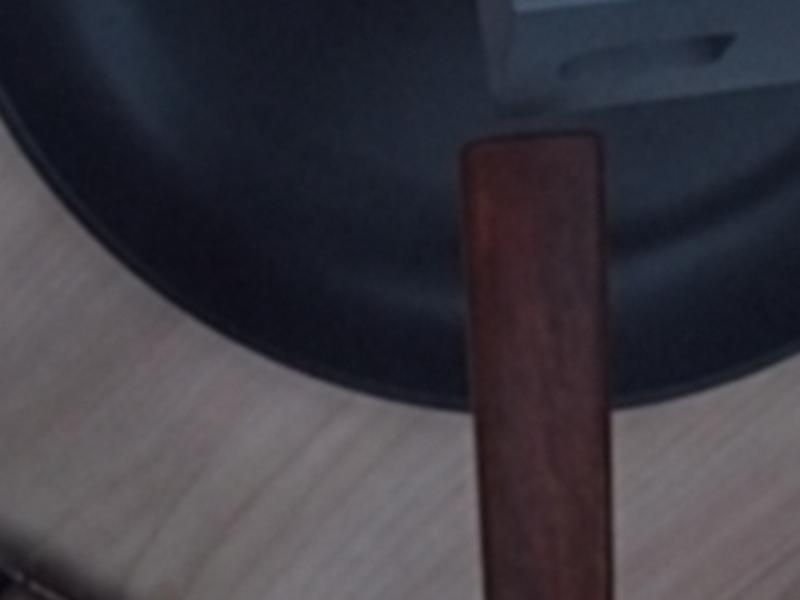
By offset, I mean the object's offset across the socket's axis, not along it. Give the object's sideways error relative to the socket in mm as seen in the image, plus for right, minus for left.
-14.5 mm
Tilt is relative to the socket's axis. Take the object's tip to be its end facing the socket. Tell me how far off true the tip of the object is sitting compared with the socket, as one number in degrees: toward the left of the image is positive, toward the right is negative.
-6°
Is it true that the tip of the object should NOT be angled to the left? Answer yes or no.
no
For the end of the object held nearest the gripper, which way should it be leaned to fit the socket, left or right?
right
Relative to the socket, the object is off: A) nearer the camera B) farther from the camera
B
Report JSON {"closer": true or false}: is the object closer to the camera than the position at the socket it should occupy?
{"closer": false}
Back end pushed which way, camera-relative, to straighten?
Away from the camera.
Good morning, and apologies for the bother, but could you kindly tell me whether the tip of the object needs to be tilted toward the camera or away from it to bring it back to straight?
Toward
